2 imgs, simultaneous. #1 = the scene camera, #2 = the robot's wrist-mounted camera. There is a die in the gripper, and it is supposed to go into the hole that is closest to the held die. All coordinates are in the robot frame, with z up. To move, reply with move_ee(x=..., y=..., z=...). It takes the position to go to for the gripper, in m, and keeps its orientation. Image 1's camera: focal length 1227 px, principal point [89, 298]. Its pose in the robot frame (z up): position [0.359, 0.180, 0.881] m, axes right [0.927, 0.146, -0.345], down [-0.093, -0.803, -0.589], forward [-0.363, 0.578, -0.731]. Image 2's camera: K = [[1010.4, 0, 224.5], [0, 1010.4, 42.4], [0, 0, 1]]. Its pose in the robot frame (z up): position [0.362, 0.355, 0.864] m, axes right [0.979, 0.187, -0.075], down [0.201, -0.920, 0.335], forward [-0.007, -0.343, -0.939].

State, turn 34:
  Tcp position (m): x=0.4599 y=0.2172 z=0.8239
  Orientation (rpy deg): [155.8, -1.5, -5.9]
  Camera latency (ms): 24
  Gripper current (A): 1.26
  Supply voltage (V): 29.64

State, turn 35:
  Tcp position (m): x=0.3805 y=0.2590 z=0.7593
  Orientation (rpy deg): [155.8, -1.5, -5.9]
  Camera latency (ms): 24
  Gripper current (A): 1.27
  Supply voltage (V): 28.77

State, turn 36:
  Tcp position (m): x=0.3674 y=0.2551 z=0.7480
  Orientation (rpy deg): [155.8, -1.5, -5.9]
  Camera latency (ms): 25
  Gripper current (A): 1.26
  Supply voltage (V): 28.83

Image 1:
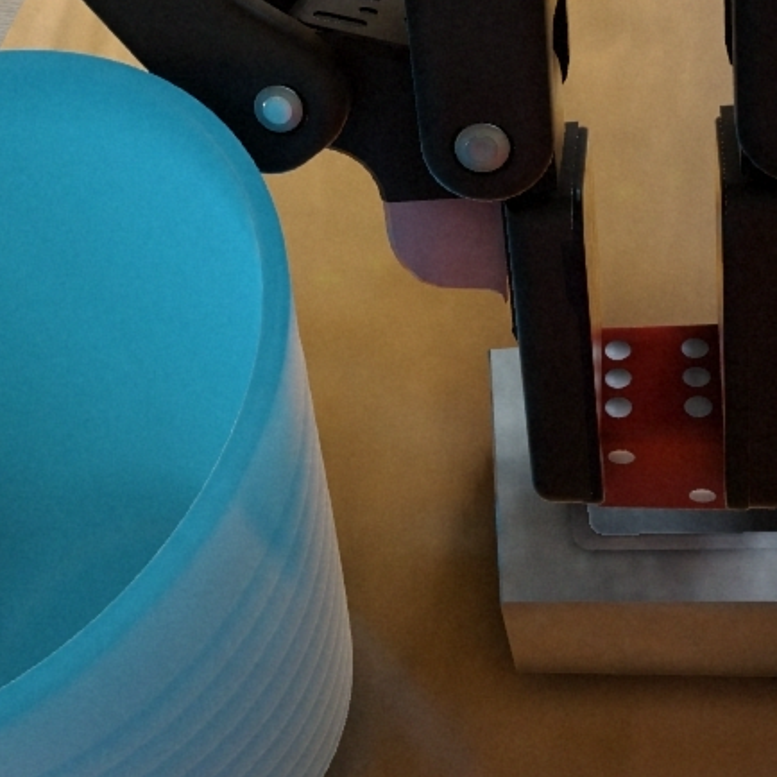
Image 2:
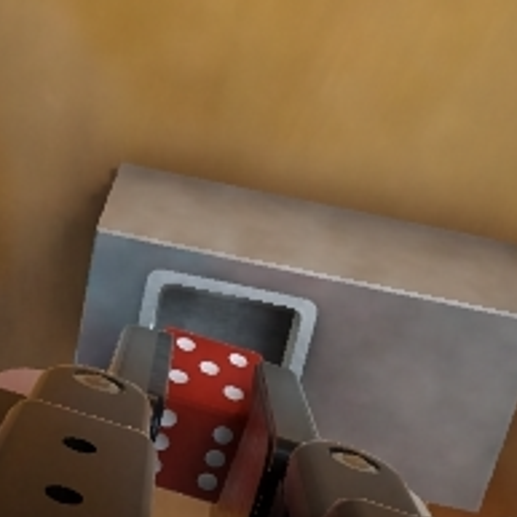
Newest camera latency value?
25 ms

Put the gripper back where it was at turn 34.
move_ee(x=0.4599, y=0.2172, z=0.8239)

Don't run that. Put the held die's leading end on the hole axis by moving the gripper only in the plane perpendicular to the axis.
move_ee(x=0.3693, y=0.2574, z=0.7480)
